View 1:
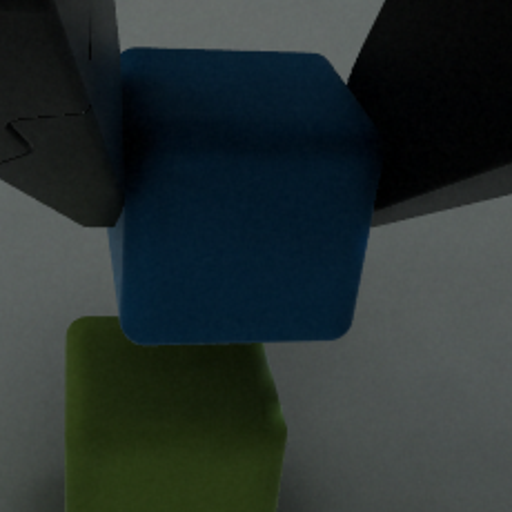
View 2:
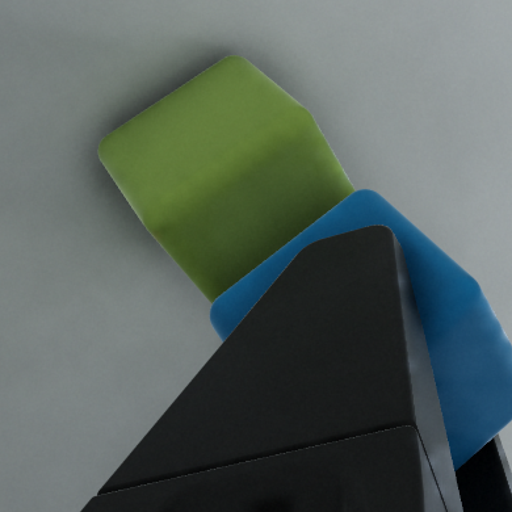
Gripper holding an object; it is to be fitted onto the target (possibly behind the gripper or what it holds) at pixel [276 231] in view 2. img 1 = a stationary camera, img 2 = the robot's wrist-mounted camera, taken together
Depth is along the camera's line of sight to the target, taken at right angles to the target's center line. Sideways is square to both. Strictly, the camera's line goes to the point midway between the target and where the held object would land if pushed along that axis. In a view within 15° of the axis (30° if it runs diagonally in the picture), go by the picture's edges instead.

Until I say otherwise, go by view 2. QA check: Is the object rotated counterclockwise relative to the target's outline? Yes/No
Yes
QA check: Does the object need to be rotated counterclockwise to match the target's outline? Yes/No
No
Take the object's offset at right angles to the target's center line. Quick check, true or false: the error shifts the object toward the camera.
False
